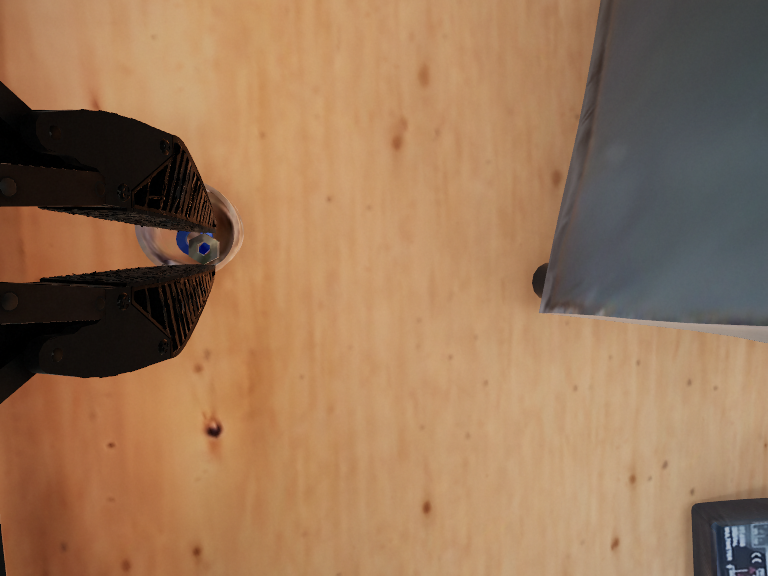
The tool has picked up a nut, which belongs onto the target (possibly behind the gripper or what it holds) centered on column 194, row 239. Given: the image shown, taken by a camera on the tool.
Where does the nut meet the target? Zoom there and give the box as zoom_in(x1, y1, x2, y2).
zoom_in(160, 190, 290, 320)
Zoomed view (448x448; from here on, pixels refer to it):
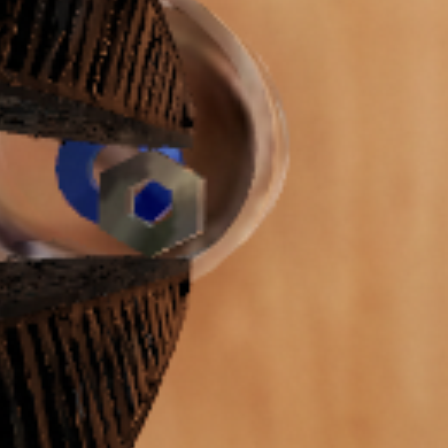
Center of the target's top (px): (118, 169)
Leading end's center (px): (156, 202)
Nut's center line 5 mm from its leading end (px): (148, 202)
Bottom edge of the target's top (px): (120, 229)
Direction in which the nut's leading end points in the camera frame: [-0.19, -0.08, 0.98]
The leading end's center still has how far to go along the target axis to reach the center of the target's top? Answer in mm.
Unclear from nearly end-on: probably 2 to 27 mm. A side view would settle it.
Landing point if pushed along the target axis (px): (185, 202)
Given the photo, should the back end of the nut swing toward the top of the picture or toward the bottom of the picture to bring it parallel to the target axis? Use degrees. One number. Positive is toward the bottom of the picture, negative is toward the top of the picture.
0
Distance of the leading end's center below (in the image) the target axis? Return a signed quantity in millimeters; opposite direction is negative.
4.3
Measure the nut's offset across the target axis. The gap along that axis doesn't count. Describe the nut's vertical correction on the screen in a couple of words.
Move it up
